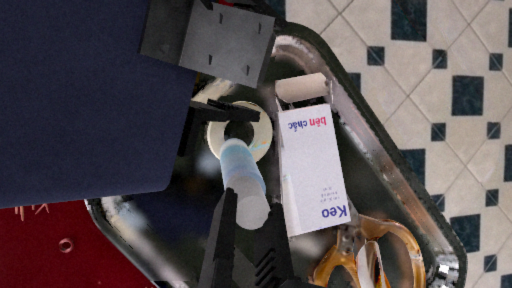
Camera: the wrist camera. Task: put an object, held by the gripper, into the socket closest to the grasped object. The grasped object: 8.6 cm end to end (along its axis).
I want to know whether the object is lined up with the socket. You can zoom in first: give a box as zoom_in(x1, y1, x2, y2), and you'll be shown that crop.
zoom_in(150, 70, 290, 210)
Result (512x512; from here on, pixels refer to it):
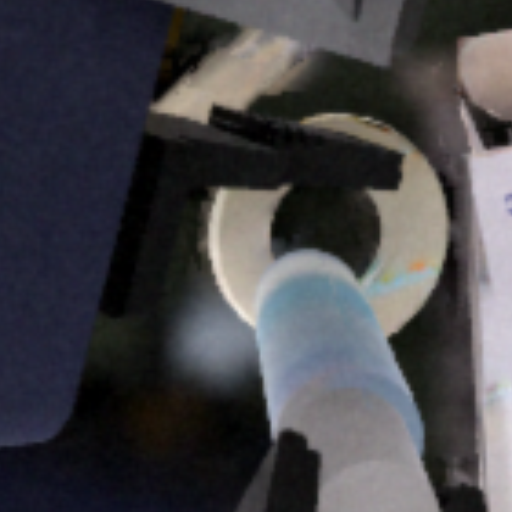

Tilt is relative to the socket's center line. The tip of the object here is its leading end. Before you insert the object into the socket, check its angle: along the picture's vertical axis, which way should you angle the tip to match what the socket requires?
Down

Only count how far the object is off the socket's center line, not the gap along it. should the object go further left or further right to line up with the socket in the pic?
further right

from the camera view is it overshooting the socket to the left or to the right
to the left

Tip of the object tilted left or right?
Right

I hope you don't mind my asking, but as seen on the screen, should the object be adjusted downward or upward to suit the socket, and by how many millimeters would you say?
Upward, 13.0 mm

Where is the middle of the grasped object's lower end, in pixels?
[308, 302]

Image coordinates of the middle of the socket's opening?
[335, 234]

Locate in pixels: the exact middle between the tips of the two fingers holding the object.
[359, 501]

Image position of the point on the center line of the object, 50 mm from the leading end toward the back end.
[338, 404]

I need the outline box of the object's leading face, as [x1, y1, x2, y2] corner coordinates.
[254, 250, 360, 353]

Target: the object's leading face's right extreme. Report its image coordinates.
[362, 302]

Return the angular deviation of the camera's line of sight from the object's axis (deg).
19.0 degrees

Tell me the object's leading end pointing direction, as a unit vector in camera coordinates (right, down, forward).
[-0.16, -0.28, 0.94]

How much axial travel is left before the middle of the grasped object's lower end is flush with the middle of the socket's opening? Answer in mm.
Hard to tell from nearly end-on: roughly 0 to 15 mm. A side view would help.

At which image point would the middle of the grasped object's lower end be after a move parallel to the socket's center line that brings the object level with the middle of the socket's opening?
[302, 299]
